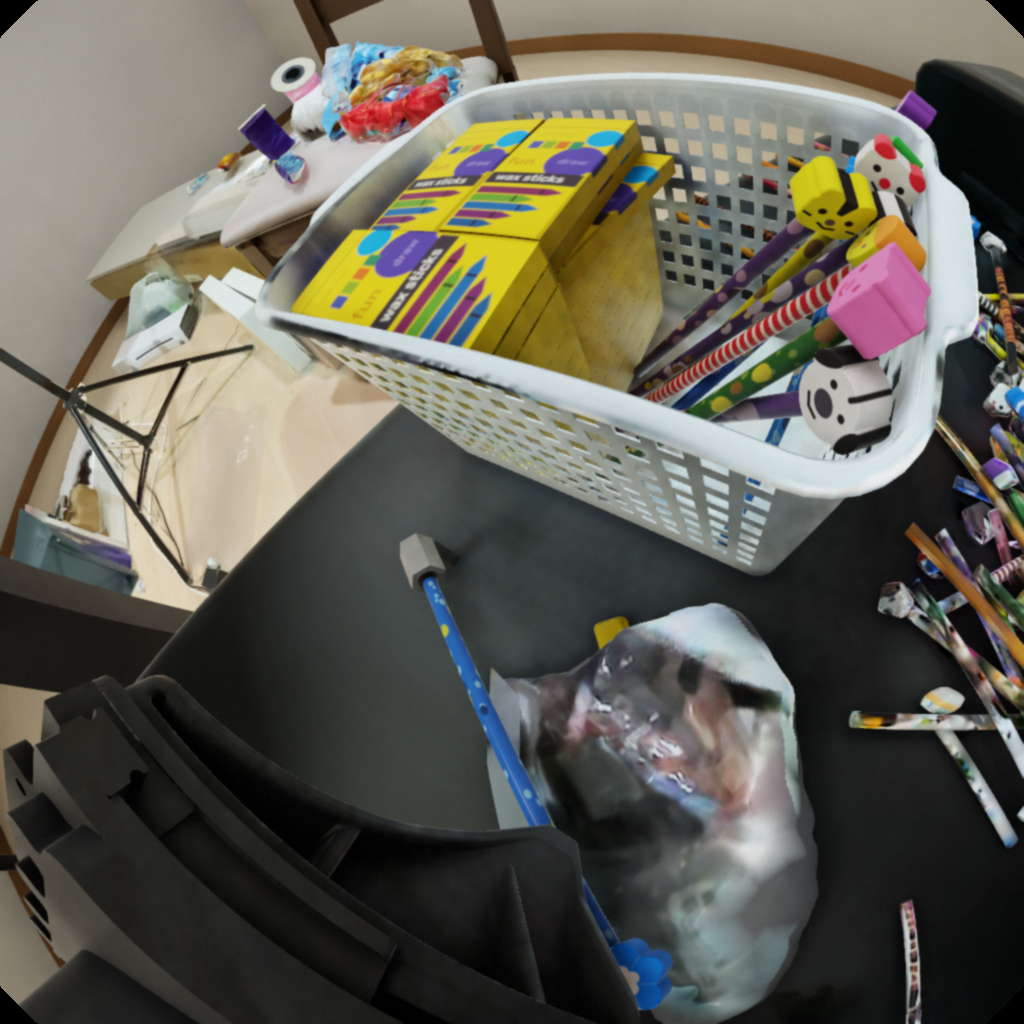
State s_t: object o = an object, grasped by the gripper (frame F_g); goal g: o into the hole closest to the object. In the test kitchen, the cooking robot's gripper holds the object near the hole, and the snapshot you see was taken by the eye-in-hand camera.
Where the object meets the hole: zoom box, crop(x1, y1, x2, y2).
crop(400, 540, 500, 640)
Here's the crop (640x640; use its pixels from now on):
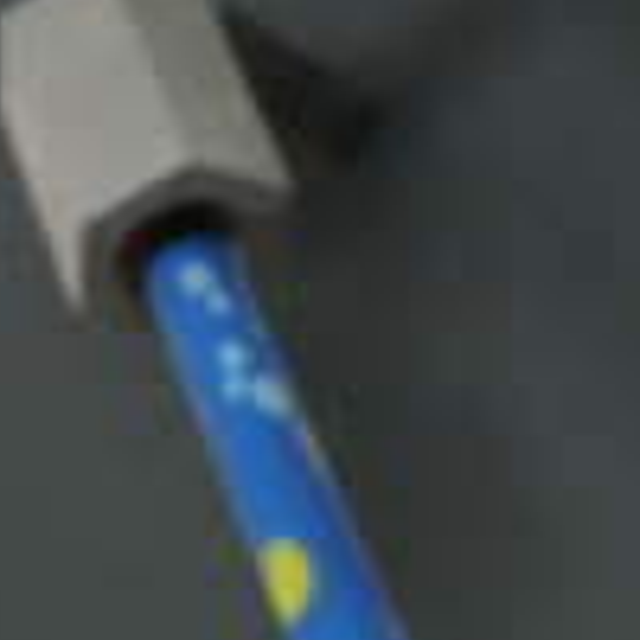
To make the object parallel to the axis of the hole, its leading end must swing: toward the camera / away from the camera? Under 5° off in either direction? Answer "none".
toward
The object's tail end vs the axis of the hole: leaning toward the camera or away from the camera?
toward
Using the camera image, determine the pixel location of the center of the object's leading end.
(190, 273)
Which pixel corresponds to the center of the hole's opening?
(185, 253)
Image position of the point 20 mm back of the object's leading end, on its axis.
(261, 443)
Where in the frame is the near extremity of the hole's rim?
(165, 207)
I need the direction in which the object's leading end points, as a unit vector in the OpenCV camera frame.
[-0.38, -0.48, 0.79]
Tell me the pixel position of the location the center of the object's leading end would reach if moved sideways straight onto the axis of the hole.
(193, 272)
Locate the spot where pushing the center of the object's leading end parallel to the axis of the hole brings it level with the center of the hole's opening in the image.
(182, 255)
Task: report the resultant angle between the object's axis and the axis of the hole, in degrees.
7
